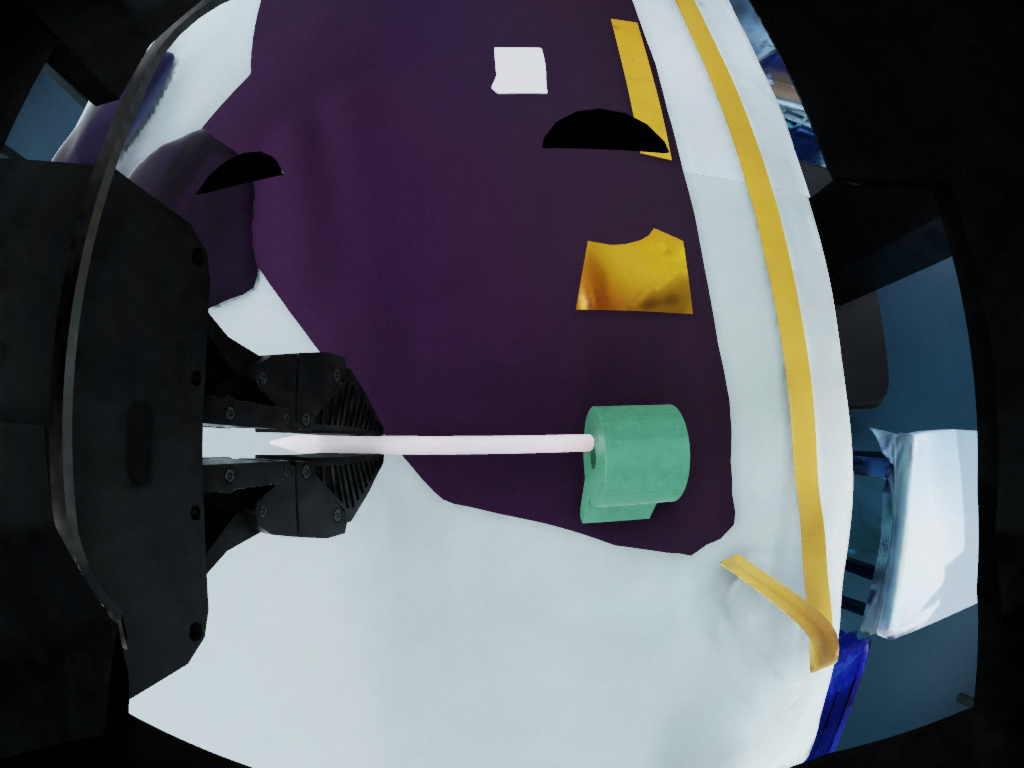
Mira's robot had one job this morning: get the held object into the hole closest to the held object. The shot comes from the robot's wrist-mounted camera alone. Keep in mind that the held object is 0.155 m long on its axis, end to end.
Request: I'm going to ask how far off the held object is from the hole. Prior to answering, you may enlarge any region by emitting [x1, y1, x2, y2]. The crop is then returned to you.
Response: [530, 390, 630, 490]
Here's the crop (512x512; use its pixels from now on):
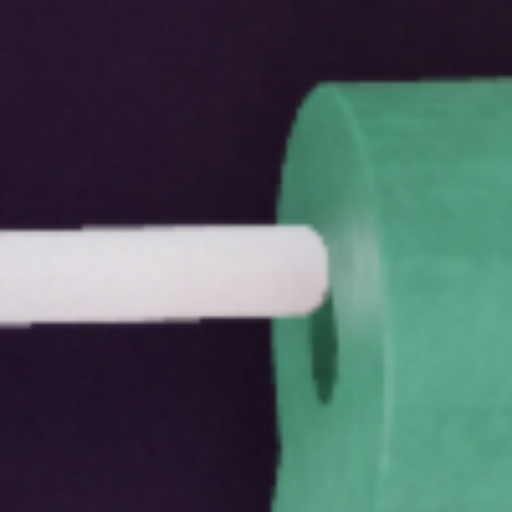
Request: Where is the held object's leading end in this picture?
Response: (314, 269)
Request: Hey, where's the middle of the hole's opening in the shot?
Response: (323, 342)
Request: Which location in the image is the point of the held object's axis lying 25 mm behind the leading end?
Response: (64, 276)
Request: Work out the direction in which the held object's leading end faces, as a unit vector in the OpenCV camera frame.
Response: [0.98, 0.01, 0.19]
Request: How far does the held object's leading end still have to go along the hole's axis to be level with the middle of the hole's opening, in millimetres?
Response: 1.0 mm
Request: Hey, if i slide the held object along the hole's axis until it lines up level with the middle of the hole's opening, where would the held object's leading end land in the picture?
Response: (325, 268)
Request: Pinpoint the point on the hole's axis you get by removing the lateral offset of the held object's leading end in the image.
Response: (313, 342)
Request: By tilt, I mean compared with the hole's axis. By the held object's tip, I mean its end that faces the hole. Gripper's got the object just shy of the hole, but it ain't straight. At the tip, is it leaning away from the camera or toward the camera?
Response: Away
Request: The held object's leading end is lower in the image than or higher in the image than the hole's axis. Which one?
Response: higher
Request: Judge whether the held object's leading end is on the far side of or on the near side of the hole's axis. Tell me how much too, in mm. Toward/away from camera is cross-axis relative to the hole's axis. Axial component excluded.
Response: Hard to tell from this view: probably between 10.0 mm to the near side and 1.0 mm to the far side. I'd look again from closer, or from another side.
